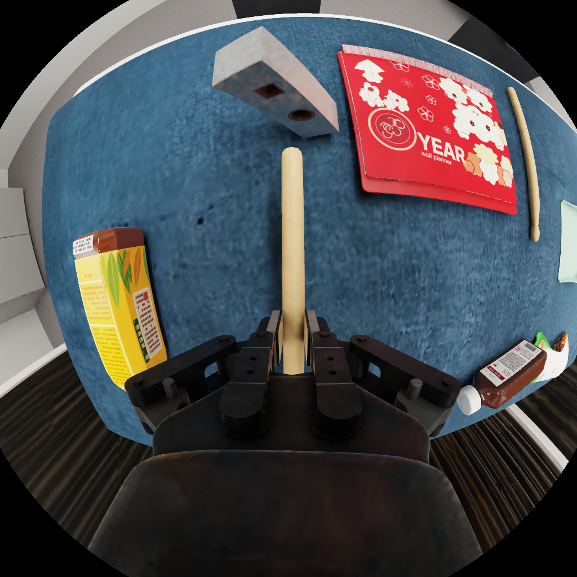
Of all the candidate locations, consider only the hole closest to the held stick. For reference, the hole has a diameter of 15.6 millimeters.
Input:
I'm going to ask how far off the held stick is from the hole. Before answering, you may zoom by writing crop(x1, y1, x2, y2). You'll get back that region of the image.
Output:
crop(210, 60, 390, 240)
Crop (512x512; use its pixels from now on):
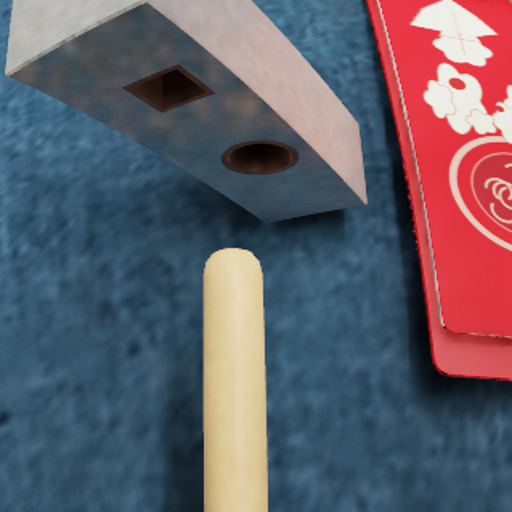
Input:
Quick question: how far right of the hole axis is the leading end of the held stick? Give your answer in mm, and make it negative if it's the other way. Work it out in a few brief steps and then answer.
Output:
Leading end at (232, 251), hole at (260, 158)
Gap along the axis ≈ 30.1 mm
Pushed straight in, it lands at (227, 143)
Its miss has a component of 32.0 px left
Scale that way ≈ 4.16 px/mm
Offset = 32.0 / 4.16 = 7.7 mm
So: -7.7
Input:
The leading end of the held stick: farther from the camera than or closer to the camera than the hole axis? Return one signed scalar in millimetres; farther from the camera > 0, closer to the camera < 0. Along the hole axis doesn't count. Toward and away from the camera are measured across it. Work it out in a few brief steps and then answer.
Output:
Leading end at (232, 251), hole at (260, 158)
Gap along the axis ≈ 30.1 mm
Pushed straight in, it lands at (227, 143)
Its miss has a component of 16.6 px closer to the camera
Scale that way ≈ 1.88 px/mm
Offset = 16.6 / 1.88 = 8.8 mm
So: -8.8
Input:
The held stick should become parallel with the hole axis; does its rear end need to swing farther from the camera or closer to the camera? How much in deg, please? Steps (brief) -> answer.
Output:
If it were straight, the held stick would be seen about 69° from end-on
It's seen about 68° from end-on
Its rear end leans 69 - 68 = 1° closer to the camera, so its leading end points farther from the camera
So: Farther, 1 degree
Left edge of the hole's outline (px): (228, 159)
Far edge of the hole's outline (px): (260, 171)
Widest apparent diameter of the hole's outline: 63 px
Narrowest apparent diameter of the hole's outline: 28 px
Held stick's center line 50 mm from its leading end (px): (235, 462)
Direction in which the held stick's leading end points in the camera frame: [-0.01, -0.97, -0.24]
